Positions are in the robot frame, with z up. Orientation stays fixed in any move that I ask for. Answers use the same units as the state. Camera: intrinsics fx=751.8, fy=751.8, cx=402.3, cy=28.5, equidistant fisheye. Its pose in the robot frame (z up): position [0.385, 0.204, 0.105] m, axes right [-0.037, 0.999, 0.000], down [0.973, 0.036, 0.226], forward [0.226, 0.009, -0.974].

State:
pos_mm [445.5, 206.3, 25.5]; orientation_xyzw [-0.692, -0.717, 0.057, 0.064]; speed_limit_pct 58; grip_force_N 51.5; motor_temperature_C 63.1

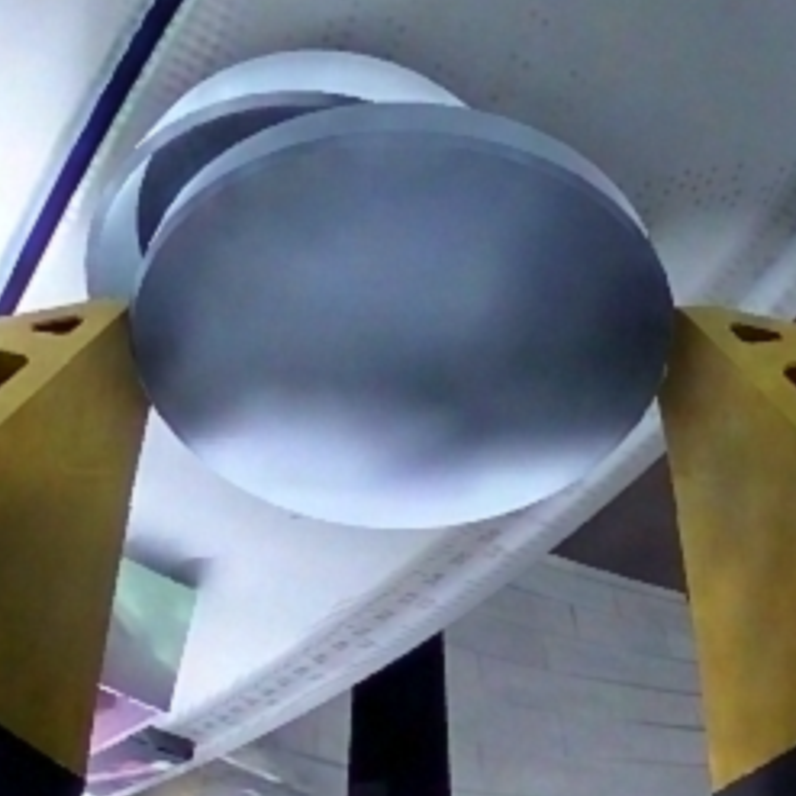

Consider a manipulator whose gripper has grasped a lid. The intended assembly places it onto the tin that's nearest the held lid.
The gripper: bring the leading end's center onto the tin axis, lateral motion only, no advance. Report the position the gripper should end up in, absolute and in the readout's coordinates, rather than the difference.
[445.5, 194.0, 25.5]
